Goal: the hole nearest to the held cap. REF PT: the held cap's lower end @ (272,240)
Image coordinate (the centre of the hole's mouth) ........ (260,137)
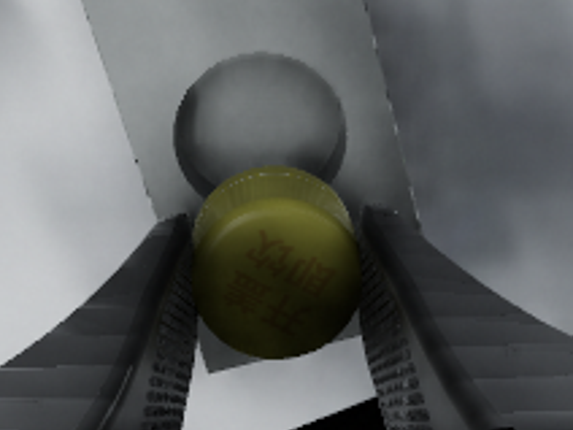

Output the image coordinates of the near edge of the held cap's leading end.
(266,164)
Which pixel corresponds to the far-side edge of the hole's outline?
(266,218)
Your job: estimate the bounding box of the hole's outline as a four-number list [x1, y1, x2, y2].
[173, 52, 347, 218]
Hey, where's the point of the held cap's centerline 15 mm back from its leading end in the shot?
(277,280)
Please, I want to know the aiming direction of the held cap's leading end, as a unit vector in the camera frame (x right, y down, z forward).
[-0.01, -0.18, 0.98]
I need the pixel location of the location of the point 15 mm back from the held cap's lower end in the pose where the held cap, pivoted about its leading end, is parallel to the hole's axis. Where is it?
(276,282)
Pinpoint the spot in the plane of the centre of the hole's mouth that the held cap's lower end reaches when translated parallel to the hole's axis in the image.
(271,228)
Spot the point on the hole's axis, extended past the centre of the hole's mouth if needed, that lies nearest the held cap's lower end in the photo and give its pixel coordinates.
(260,146)
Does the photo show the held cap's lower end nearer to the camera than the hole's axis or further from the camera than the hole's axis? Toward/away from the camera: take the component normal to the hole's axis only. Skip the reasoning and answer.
further
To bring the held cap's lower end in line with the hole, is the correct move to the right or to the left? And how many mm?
left, 0.8 mm
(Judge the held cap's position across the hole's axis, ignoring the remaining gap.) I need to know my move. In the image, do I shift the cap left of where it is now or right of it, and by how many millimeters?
Left of it, 0.8 mm
